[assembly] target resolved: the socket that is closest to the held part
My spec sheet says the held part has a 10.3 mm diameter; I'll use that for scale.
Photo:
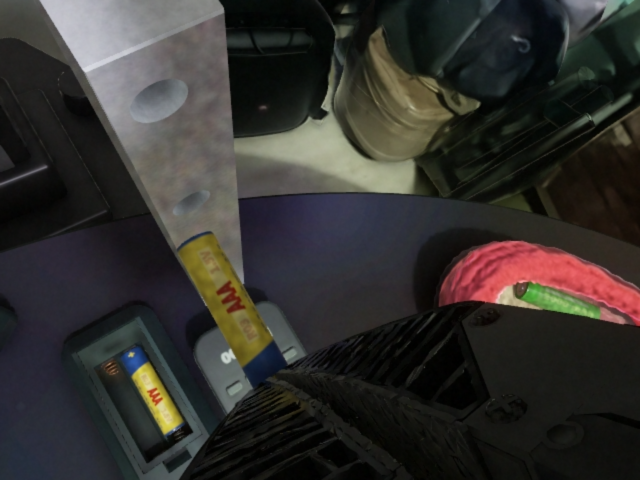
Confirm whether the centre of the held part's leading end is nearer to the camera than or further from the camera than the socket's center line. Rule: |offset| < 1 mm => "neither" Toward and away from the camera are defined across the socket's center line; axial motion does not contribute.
nearer

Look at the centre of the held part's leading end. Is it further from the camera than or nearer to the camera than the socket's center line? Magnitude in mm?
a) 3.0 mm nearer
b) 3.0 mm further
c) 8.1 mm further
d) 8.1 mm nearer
d

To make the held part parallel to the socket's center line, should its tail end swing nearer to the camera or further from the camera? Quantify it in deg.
nearer, 4 deg

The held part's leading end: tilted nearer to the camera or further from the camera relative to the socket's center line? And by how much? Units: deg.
nearer, 4 deg

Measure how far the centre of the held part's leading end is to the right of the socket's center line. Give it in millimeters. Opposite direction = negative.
-4.7

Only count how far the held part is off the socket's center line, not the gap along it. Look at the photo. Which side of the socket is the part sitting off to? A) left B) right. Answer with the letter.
A

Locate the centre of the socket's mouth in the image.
(191, 203)

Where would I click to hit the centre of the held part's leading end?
(194, 240)

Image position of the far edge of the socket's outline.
(195, 209)

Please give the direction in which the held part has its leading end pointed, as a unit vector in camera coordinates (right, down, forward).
[-0.51, -0.85, 0.11]

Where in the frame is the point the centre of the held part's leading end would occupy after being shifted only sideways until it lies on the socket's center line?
(214, 238)

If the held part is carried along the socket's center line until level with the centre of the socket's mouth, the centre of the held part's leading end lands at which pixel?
(170, 202)

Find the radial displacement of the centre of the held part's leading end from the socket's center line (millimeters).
9.3 mm
